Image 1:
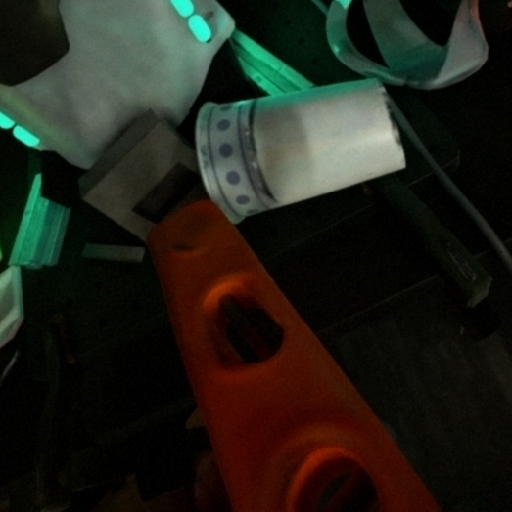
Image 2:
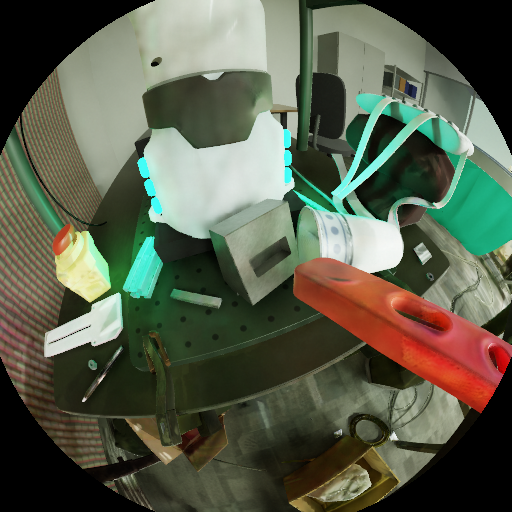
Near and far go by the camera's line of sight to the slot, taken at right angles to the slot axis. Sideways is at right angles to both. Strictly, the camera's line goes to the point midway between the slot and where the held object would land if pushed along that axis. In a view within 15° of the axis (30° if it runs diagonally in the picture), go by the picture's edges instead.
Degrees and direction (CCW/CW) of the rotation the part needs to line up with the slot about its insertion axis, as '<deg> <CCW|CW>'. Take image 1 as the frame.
18.6 CCW

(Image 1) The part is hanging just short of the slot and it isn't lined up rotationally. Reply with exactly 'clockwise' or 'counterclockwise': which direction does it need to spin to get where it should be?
counterclockwise

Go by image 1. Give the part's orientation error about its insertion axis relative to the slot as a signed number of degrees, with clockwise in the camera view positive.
18.6°
